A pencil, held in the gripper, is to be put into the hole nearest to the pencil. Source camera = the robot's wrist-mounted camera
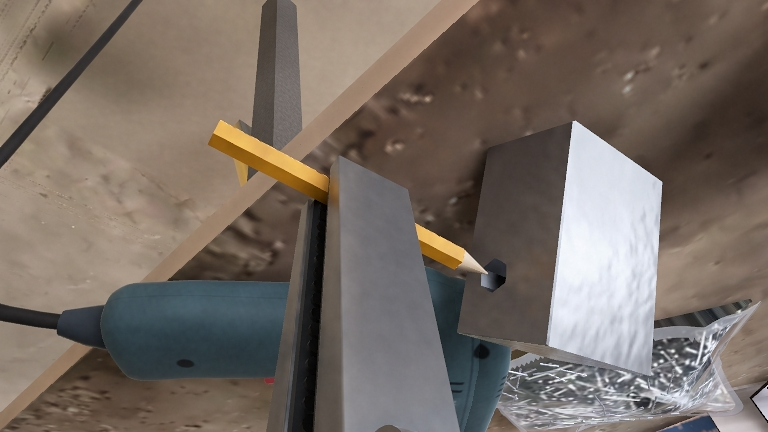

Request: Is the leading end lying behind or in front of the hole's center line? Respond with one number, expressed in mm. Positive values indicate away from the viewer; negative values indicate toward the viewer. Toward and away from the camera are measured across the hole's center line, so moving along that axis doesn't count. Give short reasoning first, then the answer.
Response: Leading end at [487, 273], hole at [493, 275]
Gap along the axis ≈ 4.2 mm
Pushed straight in, it lands at [496, 277]
Its miss has a component of 3.6 px toward the viewer
Scale that way ≈ 2.32 px/mm
Offset = 3.6 / 2.32 = 1.6 mm
Answer: -1.6

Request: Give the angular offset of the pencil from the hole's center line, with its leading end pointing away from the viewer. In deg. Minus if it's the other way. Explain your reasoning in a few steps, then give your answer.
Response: If it were straight, the pencil would be seen about 46° from end-on
It's seen about 55° from end-on
Its tail end leans 55 - 46 = 9° away from the viewer, so its leading end points toward the viewer
Answer: -9

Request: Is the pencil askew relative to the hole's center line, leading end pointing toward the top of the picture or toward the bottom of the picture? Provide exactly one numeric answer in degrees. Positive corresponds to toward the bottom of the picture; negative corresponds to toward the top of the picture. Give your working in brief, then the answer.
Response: Leading end at [487, 273]
50 mm back along its center line: [348, 201]
If it were straight, that would be at [350, 222]
The difference has a component of 18.7 px toward the top of the picture
At about 3.8 px/mm, that's 18.7 / 3.8 = 4.9 mm
Its tail end leans asin(4.9 / 50) = 6° that way, so its leading end points toward the bottom of the picture
Answer: +6
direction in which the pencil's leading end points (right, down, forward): [0.83, 0.43, 0.35]
